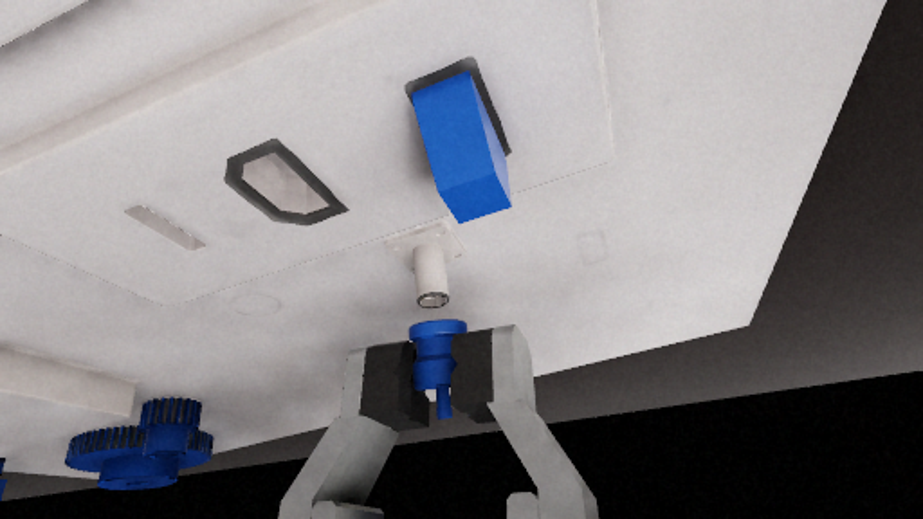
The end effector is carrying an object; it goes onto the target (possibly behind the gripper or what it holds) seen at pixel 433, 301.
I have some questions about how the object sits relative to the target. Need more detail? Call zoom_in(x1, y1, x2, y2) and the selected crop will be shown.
zoom_in(350, 230, 560, 440)
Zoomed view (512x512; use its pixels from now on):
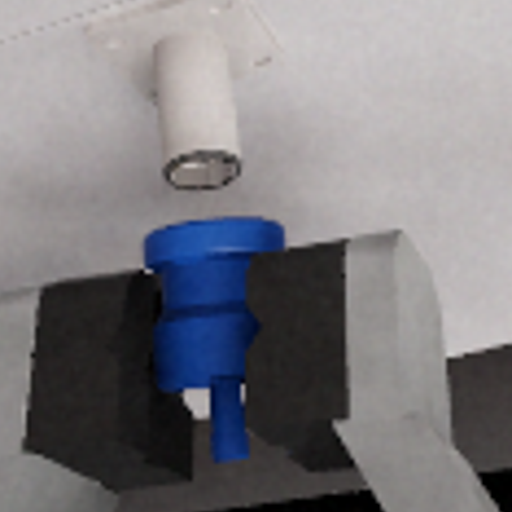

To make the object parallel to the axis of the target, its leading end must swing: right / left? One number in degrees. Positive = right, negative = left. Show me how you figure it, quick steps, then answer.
Leading end at (213, 231)
20 mm back along its center line: (229, 437)
If it were straight, that would be at (237, 429)
The difference has a component of 8.8 px left
At about 10.56 px/mm, that's 8.8 / 10.56 = 0.8 mm
Its tail end leans asin(0.8 / 20) = 2° that way, so its leading end points right
Answer: -2

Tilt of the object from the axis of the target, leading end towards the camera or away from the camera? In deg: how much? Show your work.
If it were straight, the object would be seen about 66° from end-on
It's seen about 80° from end-on
Its tail end leans 80 - 66 = 14° away from the camera, so its leading end points towards the camera
Answer: 14 degrees towards

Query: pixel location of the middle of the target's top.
(203, 173)

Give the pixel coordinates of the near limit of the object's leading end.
(211, 217)

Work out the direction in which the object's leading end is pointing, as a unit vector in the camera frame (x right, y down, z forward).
[-0.09, -0.95, 0.30]

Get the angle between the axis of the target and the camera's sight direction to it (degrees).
63

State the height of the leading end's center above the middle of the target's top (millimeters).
6.5

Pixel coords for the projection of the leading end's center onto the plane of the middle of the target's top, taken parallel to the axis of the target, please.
(206, 173)

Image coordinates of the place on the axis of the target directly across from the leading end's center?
(210, 231)
